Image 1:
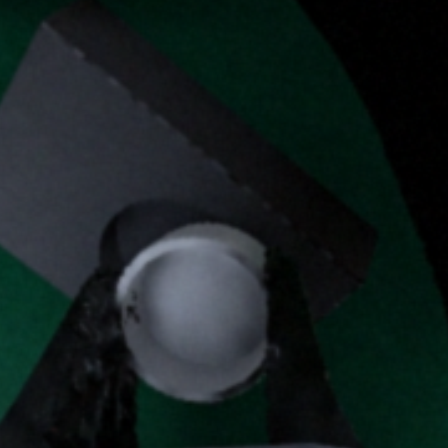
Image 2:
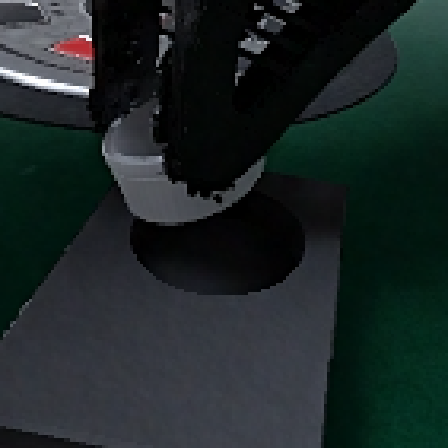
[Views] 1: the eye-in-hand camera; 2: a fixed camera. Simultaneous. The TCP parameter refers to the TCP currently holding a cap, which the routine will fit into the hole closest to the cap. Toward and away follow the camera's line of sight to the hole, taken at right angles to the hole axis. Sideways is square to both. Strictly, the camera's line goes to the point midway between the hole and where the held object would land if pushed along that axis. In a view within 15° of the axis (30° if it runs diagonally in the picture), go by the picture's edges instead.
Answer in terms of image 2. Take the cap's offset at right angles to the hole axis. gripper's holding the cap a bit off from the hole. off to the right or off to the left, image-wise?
to the left
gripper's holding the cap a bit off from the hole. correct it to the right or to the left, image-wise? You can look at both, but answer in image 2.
to the right
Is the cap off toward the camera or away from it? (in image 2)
away
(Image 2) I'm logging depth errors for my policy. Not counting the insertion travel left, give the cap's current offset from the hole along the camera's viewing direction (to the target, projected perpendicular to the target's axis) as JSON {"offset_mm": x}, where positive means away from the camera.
{"offset_mm": 8}
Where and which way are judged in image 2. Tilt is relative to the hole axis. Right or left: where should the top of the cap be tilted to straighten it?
right
